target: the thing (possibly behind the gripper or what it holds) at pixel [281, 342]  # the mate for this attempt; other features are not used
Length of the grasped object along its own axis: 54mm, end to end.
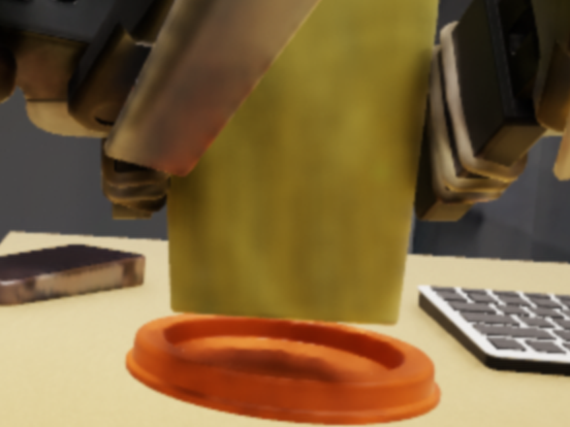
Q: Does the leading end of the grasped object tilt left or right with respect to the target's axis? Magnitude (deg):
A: 2 degrees right

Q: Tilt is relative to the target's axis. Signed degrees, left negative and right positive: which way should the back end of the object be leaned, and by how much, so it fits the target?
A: +2°

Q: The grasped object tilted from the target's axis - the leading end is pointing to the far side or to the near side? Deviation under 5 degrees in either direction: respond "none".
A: Near side

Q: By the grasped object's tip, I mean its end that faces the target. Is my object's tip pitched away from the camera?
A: No.

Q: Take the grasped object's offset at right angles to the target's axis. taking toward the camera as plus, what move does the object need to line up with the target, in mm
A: -5.8 mm

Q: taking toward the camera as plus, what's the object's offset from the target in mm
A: +5.8 mm
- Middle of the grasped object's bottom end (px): (281, 319)
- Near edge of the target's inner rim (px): (279, 372)
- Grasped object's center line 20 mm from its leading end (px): (287, 197)
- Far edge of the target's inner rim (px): (283, 319)
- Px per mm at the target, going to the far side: 1.3
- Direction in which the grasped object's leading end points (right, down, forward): [-0.06, 1.00, -0.08]
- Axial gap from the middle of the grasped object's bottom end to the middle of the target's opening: 5.2 mm
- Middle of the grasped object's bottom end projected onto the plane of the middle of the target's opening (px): (279, 350)
